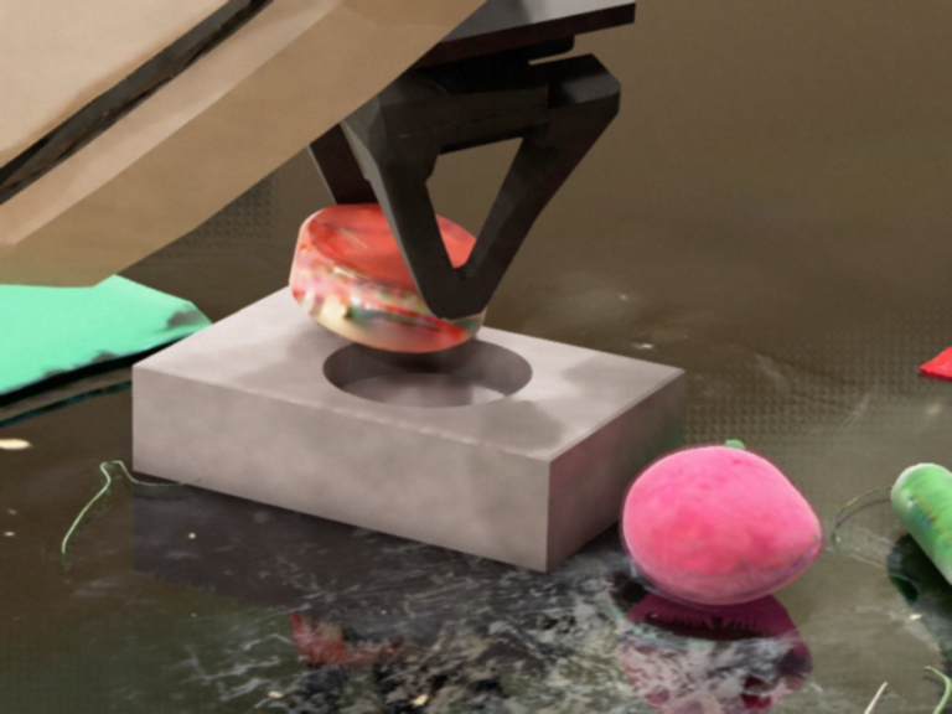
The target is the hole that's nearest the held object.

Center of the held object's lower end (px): (385, 304)
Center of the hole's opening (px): (427, 369)
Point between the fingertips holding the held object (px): (413, 269)
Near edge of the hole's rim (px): (427, 407)
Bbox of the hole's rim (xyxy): [322, 334, 532, 407]
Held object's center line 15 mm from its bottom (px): (396, 255)
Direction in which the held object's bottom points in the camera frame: [-0.21, 0.85, 0.48]
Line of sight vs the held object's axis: 62°
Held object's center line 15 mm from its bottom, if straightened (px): (386, 251)
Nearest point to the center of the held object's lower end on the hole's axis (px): (428, 336)
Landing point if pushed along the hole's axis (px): (384, 337)
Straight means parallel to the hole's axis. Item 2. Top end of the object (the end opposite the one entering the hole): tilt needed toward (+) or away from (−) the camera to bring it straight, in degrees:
-10°
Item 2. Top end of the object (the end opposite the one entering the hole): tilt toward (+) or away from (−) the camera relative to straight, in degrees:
10°
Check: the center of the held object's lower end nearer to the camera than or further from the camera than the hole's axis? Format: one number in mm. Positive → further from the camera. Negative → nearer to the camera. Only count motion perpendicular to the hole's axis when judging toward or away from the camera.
23.6
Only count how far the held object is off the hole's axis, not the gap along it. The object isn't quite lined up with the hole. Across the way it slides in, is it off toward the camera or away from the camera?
away
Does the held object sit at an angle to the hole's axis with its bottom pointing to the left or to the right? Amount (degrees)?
Left, 10°
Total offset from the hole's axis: 26.2 mm
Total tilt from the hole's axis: 14°
